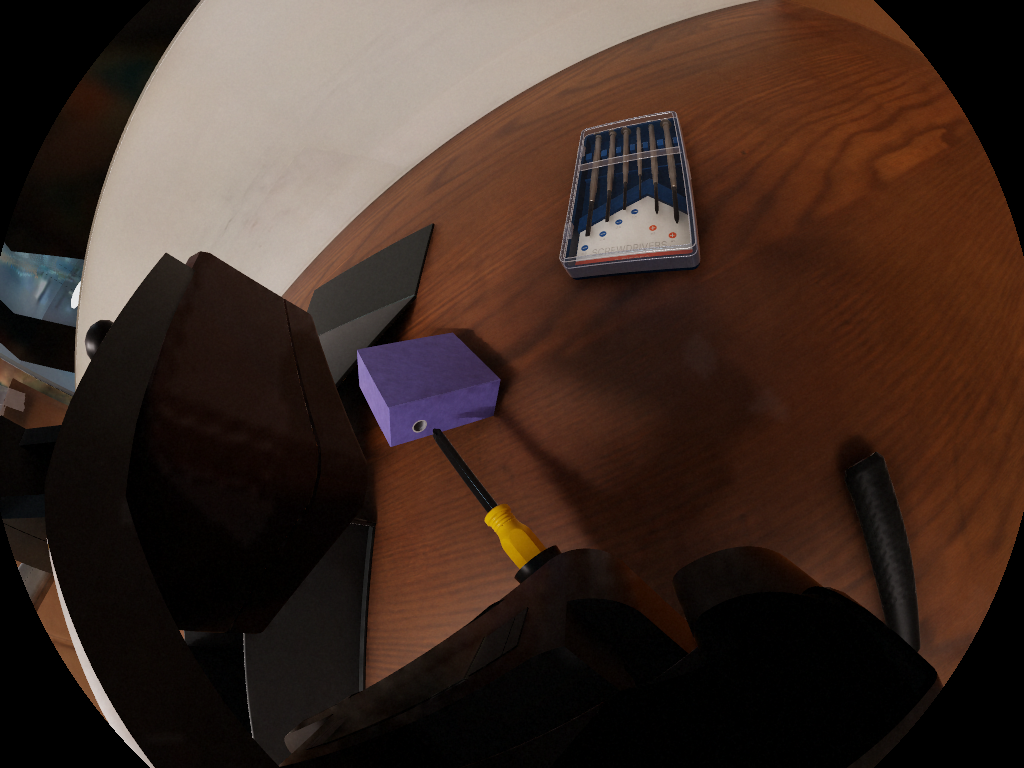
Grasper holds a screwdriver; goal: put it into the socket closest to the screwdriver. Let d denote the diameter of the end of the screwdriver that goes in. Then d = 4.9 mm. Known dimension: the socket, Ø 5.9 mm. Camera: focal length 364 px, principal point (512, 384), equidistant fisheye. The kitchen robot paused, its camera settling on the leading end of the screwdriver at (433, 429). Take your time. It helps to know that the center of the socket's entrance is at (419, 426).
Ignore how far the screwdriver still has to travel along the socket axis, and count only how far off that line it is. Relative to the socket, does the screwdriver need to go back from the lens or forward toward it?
Back from the lens, 3.0 mm.

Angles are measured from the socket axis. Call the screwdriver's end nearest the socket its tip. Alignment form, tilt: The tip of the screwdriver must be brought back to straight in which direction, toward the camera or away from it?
The tip must be brought back 2° away from the camera.

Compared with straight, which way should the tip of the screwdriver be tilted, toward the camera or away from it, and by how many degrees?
Away from the camera, 2°

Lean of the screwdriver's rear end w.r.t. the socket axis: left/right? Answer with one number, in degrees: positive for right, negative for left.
1

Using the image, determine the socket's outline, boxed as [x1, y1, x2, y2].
[413, 421, 425, 431]

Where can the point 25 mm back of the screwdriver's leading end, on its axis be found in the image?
(463, 470)

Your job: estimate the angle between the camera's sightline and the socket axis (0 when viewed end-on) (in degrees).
48

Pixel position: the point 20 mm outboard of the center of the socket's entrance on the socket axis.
(439, 456)

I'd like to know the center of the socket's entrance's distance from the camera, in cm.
16.5 cm

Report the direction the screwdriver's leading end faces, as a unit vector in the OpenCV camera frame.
[-0.59, -0.57, 0.58]

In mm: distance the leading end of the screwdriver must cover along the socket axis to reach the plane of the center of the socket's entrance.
8.7 mm

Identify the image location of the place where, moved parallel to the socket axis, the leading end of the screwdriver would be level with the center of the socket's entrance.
(425, 417)
